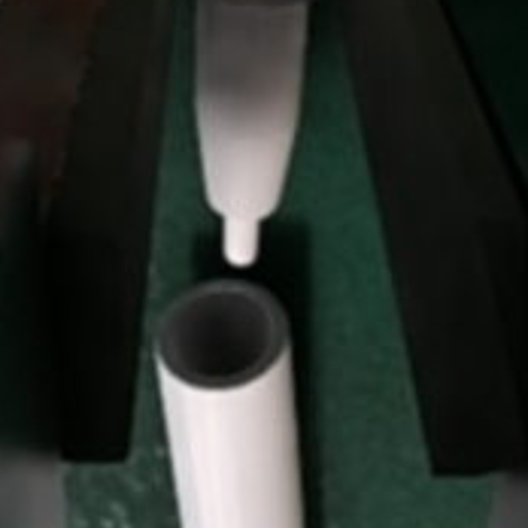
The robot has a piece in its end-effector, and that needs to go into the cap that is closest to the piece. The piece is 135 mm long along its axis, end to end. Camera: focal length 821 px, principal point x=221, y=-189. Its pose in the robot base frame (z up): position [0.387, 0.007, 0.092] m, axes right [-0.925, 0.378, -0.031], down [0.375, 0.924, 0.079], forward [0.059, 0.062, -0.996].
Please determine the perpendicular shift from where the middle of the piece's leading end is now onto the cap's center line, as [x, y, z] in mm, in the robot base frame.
[2.8, -1.5, -3.7]

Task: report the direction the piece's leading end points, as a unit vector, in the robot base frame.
[0.41, 0.90, -0.17]

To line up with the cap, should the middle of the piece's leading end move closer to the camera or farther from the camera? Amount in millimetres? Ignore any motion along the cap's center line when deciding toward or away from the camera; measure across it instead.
farther, 4.1 mm

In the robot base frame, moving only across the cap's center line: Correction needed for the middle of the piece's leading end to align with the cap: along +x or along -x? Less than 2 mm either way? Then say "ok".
+x

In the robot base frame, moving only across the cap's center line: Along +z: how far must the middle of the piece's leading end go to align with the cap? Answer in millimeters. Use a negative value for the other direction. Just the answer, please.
-3.7

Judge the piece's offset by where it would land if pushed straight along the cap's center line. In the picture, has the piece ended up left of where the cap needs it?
No

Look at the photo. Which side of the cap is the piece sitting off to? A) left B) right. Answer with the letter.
B

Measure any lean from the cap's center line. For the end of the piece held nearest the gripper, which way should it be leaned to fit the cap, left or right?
left

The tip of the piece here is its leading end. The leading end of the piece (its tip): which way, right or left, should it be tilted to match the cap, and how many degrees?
Right, 7°
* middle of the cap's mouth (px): x=221, y=330
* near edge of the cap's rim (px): x=225, y=375
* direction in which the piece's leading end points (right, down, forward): [-0.03, 0.97, 0.25]
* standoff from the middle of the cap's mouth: 12.0 mm
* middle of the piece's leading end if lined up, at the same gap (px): x=210, y=236
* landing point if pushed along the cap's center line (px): x=250, y=358
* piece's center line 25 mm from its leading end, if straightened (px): x=216, y=38
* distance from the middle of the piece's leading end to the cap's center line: 4.9 mm
